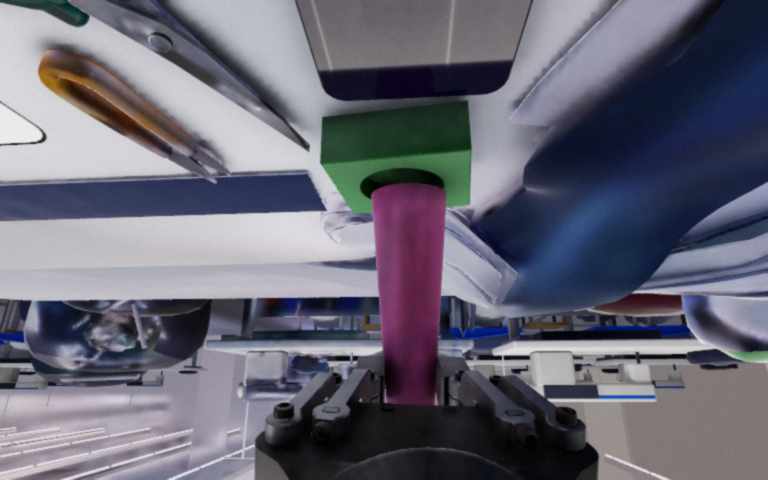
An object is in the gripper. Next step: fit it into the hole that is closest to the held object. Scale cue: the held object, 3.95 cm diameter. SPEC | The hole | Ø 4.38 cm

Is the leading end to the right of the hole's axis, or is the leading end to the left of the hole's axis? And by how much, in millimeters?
right, 3.5 mm
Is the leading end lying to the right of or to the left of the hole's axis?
right
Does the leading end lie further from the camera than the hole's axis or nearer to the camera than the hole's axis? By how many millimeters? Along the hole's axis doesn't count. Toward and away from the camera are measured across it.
further, 3.7 mm
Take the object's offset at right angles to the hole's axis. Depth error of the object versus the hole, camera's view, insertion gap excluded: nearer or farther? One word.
farther
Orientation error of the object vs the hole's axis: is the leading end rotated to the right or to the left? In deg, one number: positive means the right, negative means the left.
1
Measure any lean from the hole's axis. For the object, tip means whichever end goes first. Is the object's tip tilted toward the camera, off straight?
Yes.
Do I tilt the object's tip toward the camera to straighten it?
No.
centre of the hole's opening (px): [402, 188]
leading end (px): [408, 195]
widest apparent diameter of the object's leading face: 75 px
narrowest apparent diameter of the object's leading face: 24 px
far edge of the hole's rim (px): [402, 204]
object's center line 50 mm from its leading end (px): [409, 290]
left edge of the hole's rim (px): [360, 189]
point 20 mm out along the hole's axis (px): [402, 223]
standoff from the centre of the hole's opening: 2.8 mm
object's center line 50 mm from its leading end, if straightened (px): [411, 289]
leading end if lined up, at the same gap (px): [402, 193]
